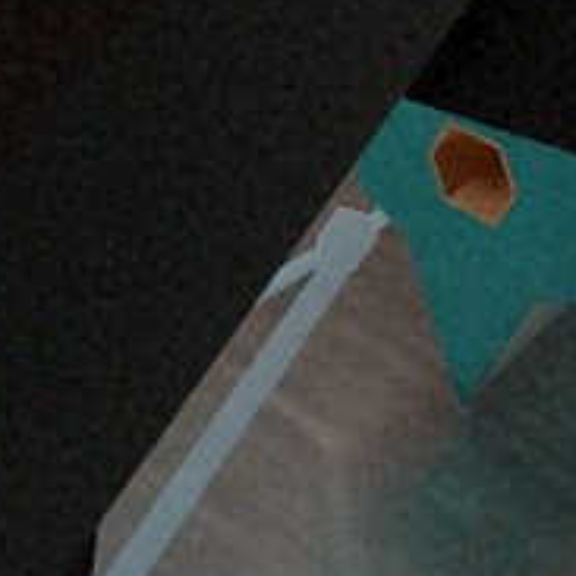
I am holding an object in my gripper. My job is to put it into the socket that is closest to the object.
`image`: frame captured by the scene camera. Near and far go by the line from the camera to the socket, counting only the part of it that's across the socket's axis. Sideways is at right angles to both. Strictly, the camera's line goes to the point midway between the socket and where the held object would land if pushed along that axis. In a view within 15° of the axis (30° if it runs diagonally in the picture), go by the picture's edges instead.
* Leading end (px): (362, 214)
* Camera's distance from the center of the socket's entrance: 15.4 cm
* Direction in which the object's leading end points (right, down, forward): [0.42, -0.70, 0.57]
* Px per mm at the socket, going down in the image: 11.0
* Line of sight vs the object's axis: 62°
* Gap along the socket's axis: 13 mm
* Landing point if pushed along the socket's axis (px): (457, 141)
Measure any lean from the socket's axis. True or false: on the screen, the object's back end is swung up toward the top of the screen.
False
